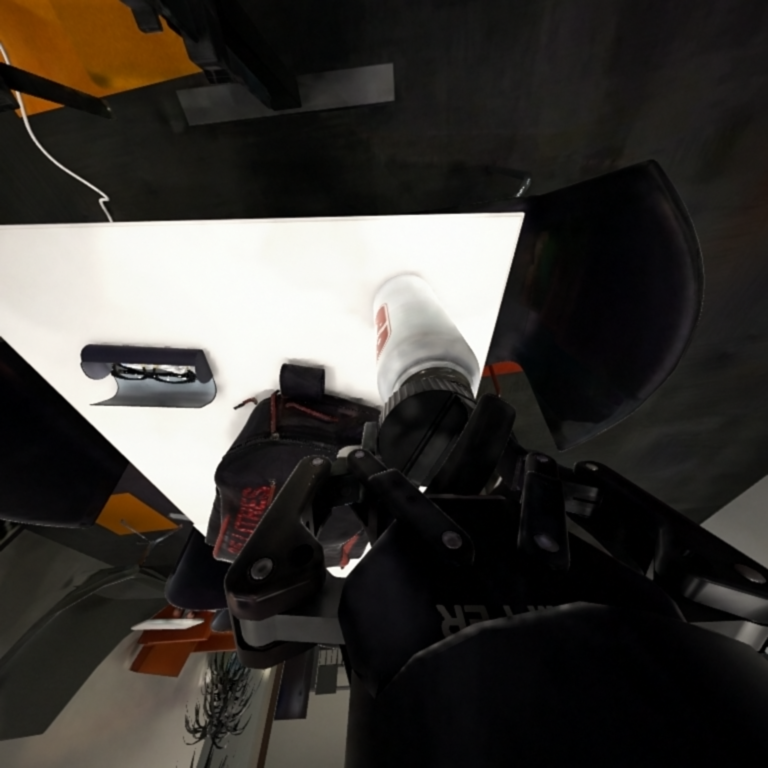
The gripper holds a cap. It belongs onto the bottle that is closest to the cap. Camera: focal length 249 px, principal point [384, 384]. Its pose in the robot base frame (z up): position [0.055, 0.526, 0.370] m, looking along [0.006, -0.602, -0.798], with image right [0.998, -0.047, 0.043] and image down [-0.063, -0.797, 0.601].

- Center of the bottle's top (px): [437, 410]
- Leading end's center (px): [428, 424]
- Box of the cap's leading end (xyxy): [378, 377, 477, 464]
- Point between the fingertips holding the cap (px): [428, 430]
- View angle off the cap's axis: 31 degrees
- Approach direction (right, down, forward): [-0.04, -0.60, 0.80]
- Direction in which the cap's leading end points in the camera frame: [0.00, -0.34, 0.94]
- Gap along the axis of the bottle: 19.3 mm
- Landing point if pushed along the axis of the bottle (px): [423, 405]

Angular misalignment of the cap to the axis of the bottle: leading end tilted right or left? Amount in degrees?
Left, 3 degrees

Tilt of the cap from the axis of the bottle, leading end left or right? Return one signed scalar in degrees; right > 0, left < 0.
-3

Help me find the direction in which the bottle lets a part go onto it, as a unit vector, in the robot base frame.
[0.00, 0.00, -1.00]

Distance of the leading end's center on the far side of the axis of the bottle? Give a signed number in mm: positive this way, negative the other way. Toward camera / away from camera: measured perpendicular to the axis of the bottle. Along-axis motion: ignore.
-8.3

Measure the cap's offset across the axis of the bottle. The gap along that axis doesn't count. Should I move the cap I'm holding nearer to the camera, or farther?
I should move it farther.

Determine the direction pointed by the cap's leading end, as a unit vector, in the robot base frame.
[0.02, -0.30, -0.95]

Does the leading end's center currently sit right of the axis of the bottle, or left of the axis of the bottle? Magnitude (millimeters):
Left, 9.0 mm

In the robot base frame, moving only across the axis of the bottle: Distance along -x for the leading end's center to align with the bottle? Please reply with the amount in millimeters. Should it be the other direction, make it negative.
-10.9

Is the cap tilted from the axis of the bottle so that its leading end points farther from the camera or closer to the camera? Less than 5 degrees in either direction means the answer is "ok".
Farther
